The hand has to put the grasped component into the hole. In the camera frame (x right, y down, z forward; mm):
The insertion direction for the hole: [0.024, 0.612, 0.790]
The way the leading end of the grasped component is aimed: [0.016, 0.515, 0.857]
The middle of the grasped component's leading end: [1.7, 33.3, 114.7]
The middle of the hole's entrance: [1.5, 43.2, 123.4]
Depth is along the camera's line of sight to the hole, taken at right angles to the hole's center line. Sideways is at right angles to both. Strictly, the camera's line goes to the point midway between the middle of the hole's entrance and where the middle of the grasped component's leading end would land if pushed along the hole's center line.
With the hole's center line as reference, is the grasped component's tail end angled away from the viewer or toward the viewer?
Toward

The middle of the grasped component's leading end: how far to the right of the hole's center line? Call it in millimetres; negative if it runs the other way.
1

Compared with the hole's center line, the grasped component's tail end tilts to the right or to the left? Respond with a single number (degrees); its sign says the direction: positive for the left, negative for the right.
0

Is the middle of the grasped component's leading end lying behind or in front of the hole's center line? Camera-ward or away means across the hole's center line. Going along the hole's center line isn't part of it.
Behind
